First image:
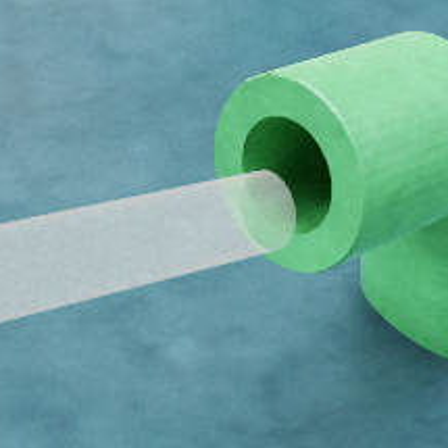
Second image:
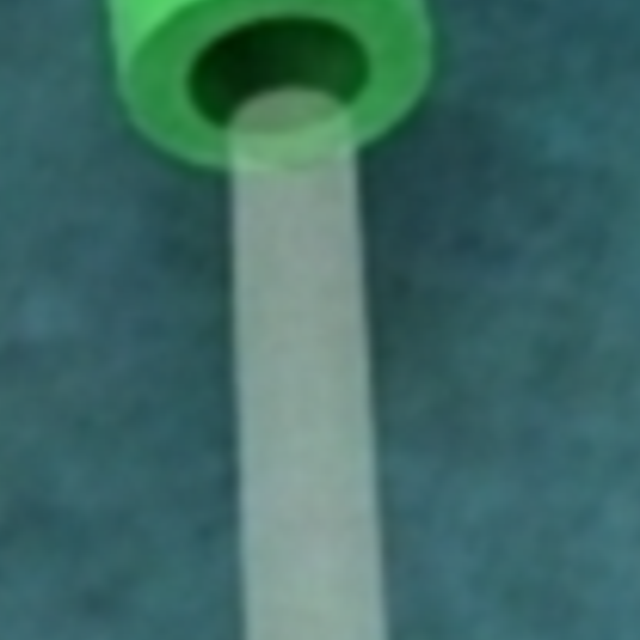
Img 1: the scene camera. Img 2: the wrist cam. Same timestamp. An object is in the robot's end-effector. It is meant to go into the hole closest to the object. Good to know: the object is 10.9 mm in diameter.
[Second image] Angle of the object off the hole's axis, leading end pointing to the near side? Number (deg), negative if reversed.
-4
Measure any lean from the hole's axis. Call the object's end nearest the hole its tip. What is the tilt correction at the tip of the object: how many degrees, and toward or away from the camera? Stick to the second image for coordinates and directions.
4° toward the camera
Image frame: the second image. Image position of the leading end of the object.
[291, 129]
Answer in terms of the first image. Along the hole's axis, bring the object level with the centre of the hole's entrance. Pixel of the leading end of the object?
[283, 204]
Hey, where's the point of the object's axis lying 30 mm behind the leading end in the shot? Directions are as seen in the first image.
[80, 254]
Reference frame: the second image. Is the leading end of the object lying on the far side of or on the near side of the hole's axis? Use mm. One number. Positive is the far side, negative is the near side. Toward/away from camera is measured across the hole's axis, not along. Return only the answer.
+4.3
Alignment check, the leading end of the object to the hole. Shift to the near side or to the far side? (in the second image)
Near side
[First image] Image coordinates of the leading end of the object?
[268, 210]
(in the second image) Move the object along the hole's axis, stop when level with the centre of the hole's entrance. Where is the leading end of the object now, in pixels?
[287, 105]
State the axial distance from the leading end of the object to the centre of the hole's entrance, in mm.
3.0 mm
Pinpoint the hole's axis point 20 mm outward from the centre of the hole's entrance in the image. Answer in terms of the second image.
[309, 247]
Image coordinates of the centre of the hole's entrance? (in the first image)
[286, 175]
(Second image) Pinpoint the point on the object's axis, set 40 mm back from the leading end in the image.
[308, 486]
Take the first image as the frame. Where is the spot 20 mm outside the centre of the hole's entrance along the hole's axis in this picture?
[175, 216]
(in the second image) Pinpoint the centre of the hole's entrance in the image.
[278, 76]
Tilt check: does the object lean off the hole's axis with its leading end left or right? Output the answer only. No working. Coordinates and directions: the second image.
Right
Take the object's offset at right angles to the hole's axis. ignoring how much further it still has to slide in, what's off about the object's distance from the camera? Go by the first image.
it's too far
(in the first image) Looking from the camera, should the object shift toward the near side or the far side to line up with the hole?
Near side
